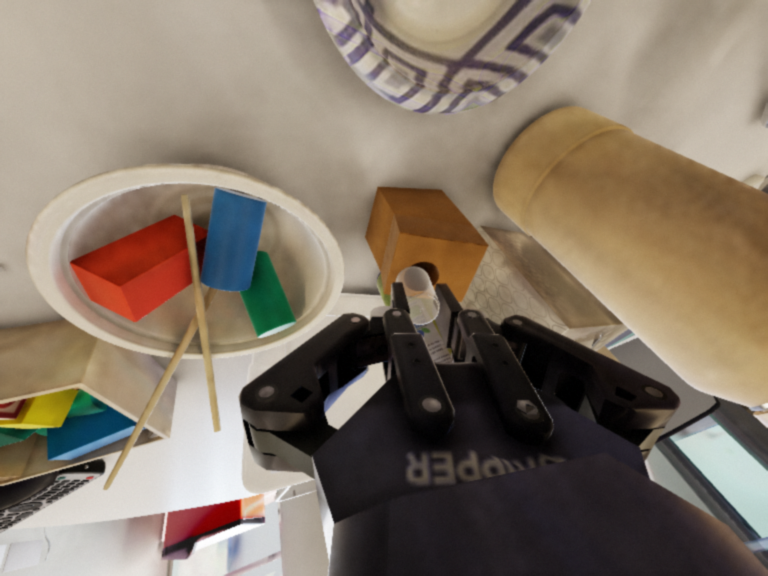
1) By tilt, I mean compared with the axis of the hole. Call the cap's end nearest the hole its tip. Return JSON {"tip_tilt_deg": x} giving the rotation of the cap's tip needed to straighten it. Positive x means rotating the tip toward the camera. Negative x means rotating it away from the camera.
{"tip_tilt_deg": 11.4}

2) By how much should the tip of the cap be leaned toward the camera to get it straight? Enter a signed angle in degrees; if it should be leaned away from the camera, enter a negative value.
11.4°

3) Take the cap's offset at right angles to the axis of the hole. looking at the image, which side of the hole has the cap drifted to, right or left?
left

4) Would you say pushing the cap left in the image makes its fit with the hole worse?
Yes

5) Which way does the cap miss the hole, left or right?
left
